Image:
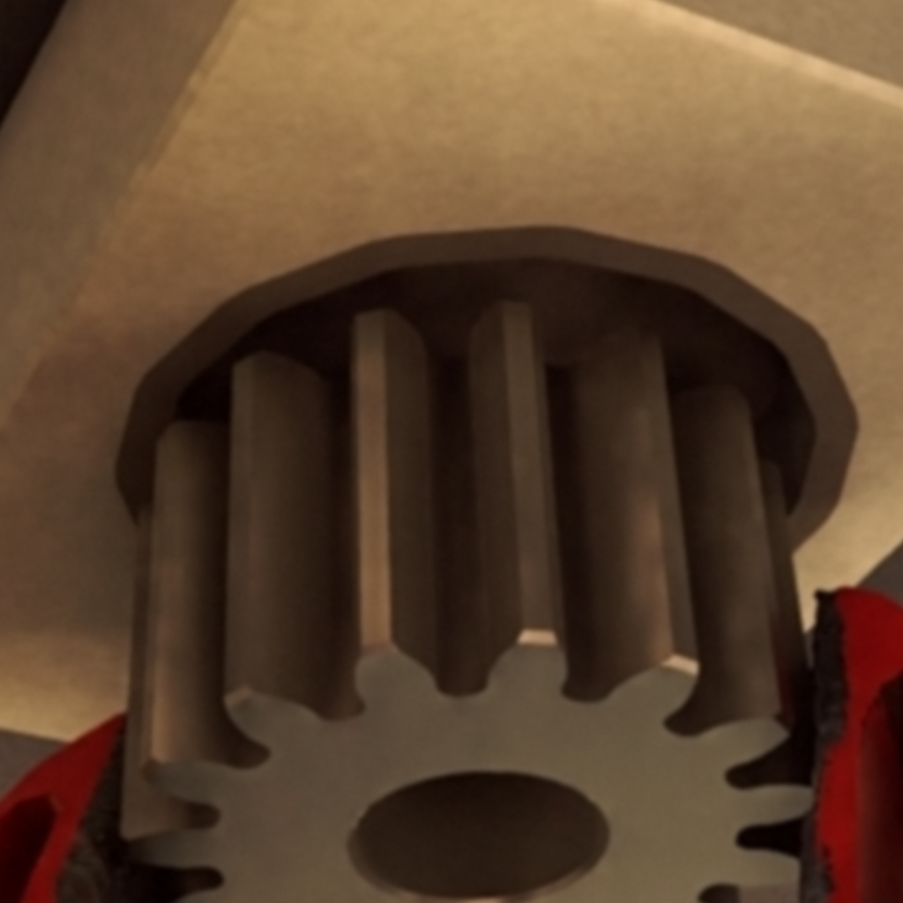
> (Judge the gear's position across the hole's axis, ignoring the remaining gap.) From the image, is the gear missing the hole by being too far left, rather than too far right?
Yes

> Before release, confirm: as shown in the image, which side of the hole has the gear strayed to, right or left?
Left

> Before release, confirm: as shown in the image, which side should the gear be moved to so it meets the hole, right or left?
Right

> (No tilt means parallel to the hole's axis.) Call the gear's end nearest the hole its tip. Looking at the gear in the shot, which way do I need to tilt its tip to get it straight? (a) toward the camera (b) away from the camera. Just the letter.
a
